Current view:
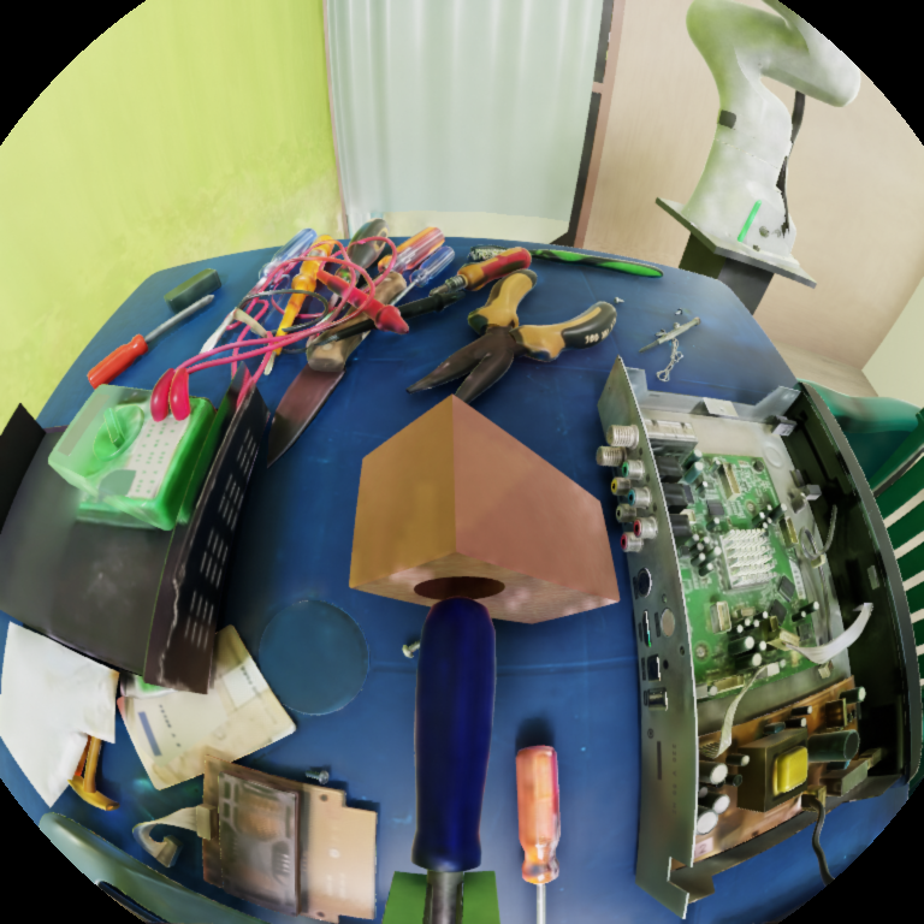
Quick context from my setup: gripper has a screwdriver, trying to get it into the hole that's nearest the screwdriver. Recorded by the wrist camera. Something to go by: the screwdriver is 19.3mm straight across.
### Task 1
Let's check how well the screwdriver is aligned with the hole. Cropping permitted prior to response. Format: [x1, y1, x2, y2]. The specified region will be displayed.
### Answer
[290, 490, 650, 850]
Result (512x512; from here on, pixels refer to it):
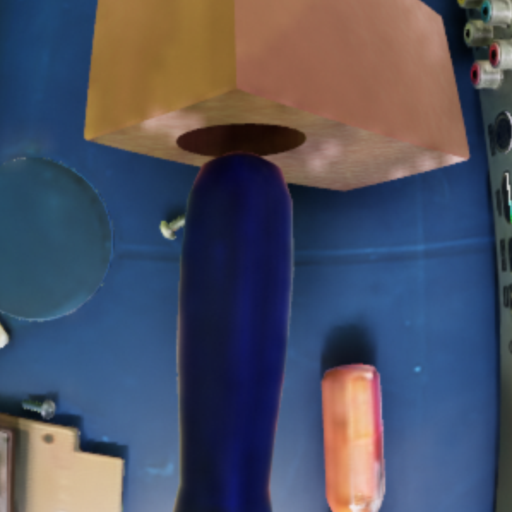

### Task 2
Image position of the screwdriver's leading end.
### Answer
(242, 158)

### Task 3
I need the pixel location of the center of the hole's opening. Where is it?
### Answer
(241, 142)

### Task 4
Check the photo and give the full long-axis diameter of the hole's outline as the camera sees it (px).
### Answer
131

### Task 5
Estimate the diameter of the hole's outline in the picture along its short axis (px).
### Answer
34

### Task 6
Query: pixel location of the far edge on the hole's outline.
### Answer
(241, 157)

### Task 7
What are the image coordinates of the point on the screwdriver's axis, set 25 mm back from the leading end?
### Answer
(235, 289)

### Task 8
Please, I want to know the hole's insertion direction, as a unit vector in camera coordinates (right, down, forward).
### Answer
[-0.03, -0.83, 0.56]

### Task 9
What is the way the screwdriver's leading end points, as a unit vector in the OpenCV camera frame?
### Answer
[0.04, -0.74, 0.68]

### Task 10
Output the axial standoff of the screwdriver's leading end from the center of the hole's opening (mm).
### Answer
2.4

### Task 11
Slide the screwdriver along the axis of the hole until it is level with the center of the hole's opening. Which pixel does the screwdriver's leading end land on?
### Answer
(241, 146)

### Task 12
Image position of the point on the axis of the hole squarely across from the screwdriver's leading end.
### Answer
(241, 155)

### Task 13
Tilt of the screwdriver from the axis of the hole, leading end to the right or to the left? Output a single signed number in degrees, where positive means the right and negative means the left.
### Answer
4

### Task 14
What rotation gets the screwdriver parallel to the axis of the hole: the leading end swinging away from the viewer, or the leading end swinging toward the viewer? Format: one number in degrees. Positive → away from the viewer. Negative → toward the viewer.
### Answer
-8

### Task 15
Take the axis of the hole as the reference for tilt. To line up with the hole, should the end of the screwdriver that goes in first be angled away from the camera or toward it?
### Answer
toward

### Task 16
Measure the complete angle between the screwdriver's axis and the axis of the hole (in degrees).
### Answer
9
